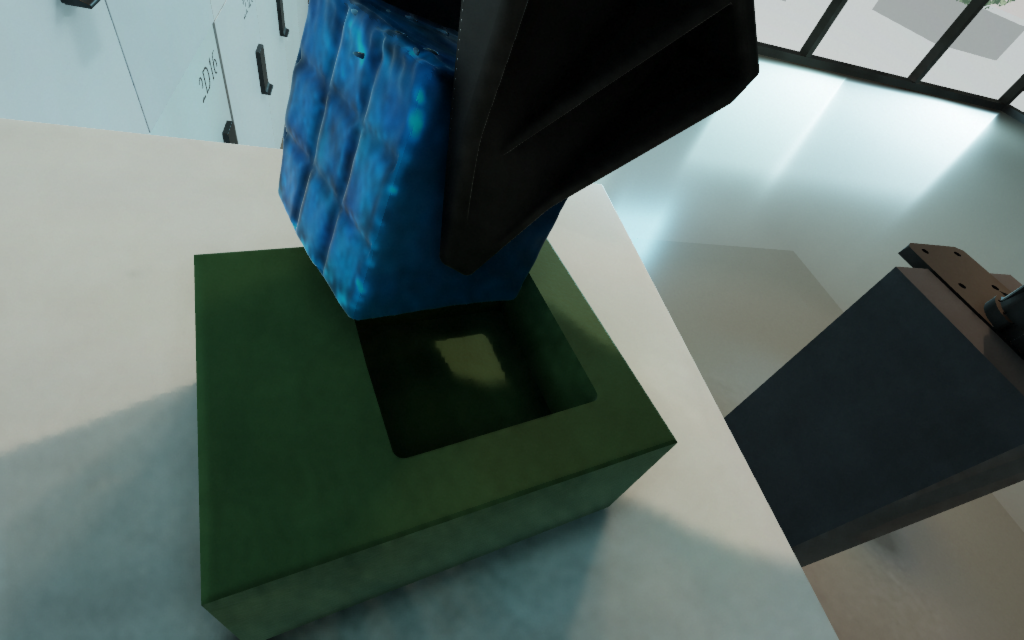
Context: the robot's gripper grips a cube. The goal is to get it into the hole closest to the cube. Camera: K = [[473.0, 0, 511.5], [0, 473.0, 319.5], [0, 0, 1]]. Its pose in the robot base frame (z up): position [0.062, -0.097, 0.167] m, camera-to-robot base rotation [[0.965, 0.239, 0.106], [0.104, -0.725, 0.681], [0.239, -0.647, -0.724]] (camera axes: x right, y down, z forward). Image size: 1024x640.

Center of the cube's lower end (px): (399, 250)
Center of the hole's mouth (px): (468, 335)
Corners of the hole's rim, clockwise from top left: (341, 271), (518, 254), (604, 403), (391, 461)
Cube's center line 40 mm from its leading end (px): (440, 127)
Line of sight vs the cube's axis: 61°
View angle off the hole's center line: 40°
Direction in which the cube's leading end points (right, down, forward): [-0.40, 0.75, 0.52]
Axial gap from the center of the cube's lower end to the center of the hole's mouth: 10.9 mm
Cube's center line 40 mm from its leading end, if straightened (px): (409, 131)
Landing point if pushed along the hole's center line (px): (396, 275)
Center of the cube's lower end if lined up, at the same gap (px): (475, 312)
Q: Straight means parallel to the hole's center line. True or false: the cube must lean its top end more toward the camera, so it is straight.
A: True
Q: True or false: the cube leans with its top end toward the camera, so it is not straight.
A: False
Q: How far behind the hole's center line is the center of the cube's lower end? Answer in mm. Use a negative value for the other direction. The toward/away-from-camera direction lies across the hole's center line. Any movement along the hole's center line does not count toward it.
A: 20.6
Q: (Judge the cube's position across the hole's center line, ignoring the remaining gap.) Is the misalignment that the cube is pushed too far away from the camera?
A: Yes
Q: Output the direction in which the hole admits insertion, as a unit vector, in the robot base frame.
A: [0.00, 0.00, -1.00]
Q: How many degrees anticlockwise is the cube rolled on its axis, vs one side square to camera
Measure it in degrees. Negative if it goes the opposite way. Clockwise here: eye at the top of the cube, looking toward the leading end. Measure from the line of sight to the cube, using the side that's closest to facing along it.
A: 35
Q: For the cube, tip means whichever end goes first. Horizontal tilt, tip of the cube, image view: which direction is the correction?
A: Right
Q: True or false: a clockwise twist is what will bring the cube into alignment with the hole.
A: True
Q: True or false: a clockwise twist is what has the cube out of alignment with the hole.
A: False
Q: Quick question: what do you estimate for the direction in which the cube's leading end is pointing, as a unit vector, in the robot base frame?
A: [-0.15, -0.23, -0.96]
